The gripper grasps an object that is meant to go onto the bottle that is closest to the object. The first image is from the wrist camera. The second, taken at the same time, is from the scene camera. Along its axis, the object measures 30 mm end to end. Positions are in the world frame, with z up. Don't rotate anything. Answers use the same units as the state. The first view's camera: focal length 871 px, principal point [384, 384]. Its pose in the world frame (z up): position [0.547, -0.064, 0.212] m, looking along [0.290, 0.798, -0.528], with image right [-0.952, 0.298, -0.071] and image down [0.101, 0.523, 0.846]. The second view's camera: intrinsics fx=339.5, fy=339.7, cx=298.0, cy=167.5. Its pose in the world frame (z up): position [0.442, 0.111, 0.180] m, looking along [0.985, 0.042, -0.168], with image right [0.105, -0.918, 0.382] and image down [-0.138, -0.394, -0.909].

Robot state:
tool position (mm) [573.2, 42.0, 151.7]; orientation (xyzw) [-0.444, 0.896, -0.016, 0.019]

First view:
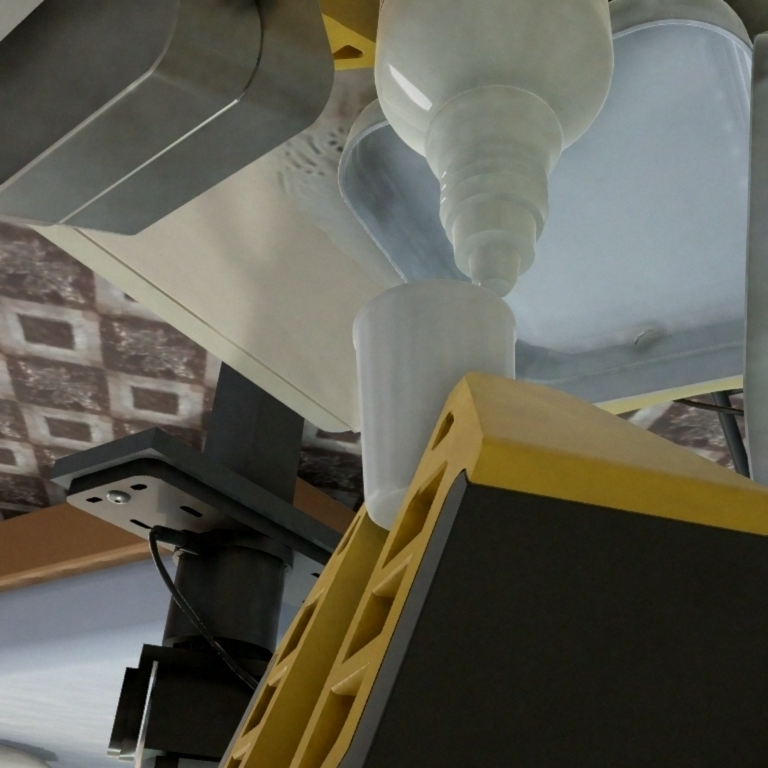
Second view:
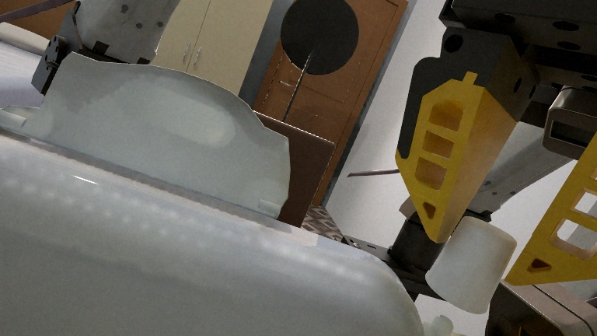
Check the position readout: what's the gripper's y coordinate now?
42.0
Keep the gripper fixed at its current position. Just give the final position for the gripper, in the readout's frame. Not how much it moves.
[573.2, 42.0, 151.7]
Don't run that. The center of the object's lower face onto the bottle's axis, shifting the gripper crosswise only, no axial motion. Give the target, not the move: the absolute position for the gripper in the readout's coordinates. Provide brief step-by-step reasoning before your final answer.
Now at [573.2, 42.0, 151.7]
Move by [-8.7, 2.5, 0.0]
x: 573.2 - 8.7 = 564.5
y: 42.0 + 2.5 = 44.5
z: 151.7 + 0.0 = 151.7
Final answer: [564.5, 44.5, 151.7]
